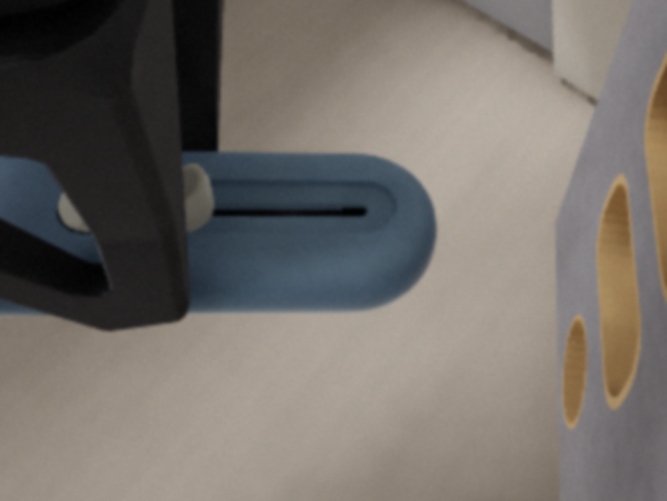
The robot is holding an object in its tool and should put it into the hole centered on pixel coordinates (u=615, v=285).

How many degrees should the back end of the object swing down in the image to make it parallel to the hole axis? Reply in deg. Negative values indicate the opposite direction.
-7

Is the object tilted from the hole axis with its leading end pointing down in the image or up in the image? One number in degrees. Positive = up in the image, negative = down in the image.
7

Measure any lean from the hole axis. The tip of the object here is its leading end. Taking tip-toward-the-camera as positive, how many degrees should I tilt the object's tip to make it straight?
2 degrees

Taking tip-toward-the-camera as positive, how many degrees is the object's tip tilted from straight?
-2 degrees

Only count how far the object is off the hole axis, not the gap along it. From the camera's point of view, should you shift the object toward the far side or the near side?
The near side
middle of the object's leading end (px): [436, 230]
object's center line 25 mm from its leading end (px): [298, 229]
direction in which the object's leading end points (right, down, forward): [0.99, 0.02, 0.13]
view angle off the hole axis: 75 degrees
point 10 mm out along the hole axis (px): [557, 278]
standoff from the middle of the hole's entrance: 30.3 mm
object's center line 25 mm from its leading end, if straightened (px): [300, 213]
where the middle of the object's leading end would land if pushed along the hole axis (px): [597, 249]
